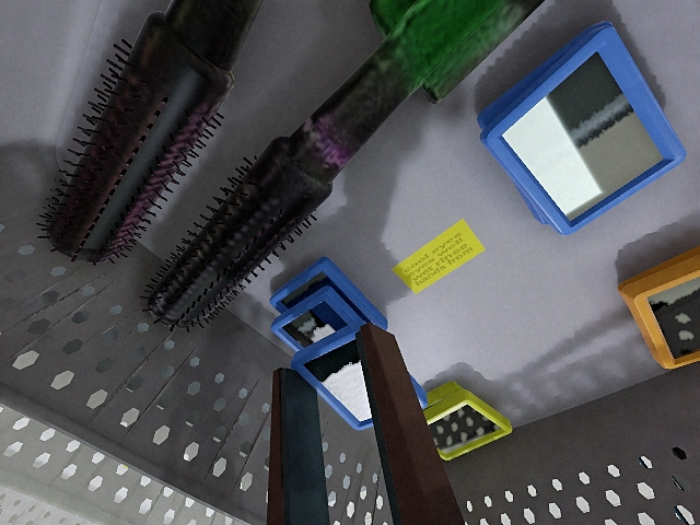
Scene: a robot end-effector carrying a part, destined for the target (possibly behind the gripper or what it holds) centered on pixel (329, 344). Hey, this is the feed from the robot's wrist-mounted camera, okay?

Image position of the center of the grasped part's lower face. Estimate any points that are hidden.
(360,373)

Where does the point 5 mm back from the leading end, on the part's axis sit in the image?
(358,382)

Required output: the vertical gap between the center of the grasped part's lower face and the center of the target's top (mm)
16.7 mm

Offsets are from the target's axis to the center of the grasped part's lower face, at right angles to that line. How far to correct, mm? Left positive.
17.5 mm

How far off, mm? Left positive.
-17.5 mm

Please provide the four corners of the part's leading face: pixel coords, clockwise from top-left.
(291,353), (362,316), (428,394), (358,419)

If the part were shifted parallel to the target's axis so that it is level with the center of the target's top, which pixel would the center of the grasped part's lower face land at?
(362,347)

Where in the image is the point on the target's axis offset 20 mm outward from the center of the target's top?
(321,375)

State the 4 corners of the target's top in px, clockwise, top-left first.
(266,327), (326,291), (390,360), (331,386)

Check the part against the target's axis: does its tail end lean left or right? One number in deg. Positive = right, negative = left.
-2

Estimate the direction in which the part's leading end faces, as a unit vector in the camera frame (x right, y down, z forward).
[0.14, -0.45, 0.88]

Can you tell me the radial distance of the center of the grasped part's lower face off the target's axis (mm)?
17.6 mm
